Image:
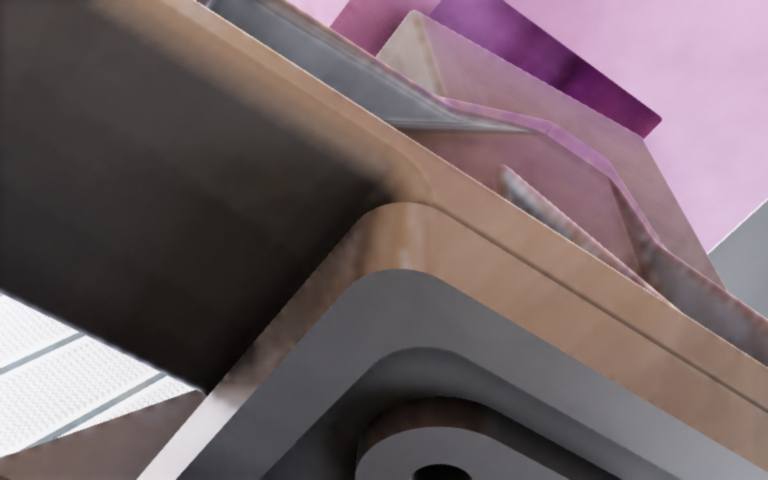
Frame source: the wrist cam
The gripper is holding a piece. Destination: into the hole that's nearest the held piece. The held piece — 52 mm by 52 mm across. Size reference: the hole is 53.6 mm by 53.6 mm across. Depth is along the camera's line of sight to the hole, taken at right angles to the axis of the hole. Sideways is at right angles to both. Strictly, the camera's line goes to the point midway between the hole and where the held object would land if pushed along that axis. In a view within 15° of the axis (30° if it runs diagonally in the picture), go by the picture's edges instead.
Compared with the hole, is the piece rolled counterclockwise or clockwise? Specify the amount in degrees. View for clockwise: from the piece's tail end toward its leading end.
Counterclockwise, 5°
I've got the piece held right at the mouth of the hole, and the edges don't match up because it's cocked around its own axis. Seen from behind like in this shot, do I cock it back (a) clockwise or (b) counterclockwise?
a
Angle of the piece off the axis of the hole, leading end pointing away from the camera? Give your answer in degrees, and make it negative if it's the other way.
-3
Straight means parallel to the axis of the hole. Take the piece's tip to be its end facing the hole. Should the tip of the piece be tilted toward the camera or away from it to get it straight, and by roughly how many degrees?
Away from the camera, 3°
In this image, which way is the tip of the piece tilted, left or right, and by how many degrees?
Right, 6 degrees
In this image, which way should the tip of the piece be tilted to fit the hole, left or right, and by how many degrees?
Left, 6 degrees
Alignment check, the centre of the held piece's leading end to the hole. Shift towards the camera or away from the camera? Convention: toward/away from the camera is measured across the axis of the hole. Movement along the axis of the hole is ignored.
Away
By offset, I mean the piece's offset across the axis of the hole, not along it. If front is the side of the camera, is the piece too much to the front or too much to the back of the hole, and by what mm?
Too much to the front, 4.0 mm.
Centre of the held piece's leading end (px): (442,182)
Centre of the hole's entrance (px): (473,162)
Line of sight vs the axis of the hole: 40°
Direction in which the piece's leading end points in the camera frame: [-0.15, -0.71, 0.69]
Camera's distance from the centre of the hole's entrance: 16.8 cm
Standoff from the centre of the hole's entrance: 5.6 mm
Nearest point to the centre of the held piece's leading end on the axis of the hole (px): (483,180)
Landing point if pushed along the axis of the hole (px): (433,164)
